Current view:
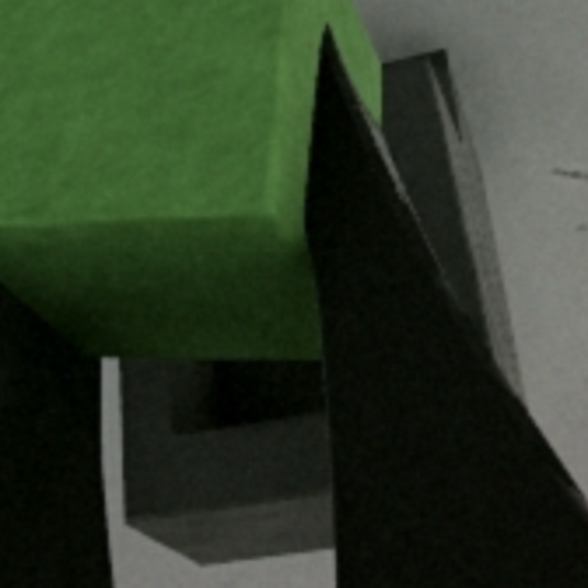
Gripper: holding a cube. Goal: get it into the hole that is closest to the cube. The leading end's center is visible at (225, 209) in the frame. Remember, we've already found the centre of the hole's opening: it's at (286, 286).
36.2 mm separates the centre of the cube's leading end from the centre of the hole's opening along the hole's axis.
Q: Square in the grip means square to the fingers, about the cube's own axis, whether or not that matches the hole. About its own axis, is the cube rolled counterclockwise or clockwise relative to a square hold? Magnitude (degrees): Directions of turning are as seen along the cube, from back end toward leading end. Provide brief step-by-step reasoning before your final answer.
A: Across its leading end, its midline runs from (84, 215) to (381, 202)
Square in the fingers, that would run from (82, 239) to (379, 176)
So it's rolled about 10° clockwise
Final answer: Clockwise, 10°
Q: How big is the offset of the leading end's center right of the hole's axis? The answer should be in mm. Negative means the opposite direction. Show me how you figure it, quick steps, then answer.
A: Leading end at (225, 209), hole at (286, 286)
Gap along the axis ≈ 36.2 mm
Pushed straight in, it lands at (313, 320)
Its miss has a component of 24.7 px right
Scale that way ≈ 7.37 px/mm
Offset = 24.7 / 7.37 = 3.4 mm
Final answer: 3.4
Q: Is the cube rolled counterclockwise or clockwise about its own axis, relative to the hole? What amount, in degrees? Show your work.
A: Across its leading end, its midline runs from (84, 215) to (381, 202)
Matched to the hole, that would run from (82, 240) to (379, 175)
So it's rolled about 10° clockwise
Final answer: Clockwise, 10°
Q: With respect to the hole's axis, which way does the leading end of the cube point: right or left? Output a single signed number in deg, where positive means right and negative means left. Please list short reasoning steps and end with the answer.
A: Leading end at (225, 209)
30 mm back along its center line: (117, 70)
If it were straight, that would be at (119, 75)
The difference has a component of 1.6 px left
At about 10.48 px/mm, that's 1.6 / 10.48 = 0.2 mm
Its back end leans asin(0.2 / 30) = 0° that way
Final answer: 0
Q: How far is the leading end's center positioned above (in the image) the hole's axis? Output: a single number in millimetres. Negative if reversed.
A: -5.0
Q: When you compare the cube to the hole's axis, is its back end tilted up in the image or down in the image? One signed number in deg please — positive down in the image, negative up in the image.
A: -1
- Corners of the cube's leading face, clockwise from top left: (105, 88), (383, 64), (378, 362), (60, 360)
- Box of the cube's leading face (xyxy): [60, 64, 383, 362]
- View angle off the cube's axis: 31°
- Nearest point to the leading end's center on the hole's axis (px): (195, 172)
